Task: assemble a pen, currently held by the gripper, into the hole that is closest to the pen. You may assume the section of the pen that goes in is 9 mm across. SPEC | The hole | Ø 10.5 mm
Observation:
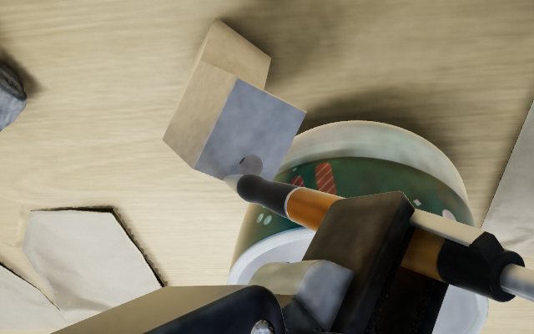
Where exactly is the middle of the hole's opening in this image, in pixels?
(250, 167)

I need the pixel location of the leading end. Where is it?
(226, 179)

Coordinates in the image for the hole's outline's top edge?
(250, 154)

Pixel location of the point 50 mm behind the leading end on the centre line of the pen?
(295, 203)

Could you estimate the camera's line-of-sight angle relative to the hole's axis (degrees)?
29.4°

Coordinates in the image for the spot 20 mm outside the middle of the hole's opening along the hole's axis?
(272, 183)

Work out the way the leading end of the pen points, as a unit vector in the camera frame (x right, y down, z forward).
[-0.49, -0.13, 0.86]

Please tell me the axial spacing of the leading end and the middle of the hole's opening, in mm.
1.5 mm

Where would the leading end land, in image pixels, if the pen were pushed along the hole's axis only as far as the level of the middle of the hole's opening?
(225, 178)

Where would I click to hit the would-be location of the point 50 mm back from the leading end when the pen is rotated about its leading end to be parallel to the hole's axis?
(284, 229)

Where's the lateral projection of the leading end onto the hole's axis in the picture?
(252, 168)

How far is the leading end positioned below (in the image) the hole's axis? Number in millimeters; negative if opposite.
+2.8

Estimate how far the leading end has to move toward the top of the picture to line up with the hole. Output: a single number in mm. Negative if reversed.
+2.8

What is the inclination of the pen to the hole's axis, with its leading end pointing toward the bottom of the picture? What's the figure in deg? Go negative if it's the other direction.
+8.8

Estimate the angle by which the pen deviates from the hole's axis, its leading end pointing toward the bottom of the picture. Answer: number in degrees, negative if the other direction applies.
+8.8

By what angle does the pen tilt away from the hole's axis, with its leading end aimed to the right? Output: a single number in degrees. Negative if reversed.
-4.9
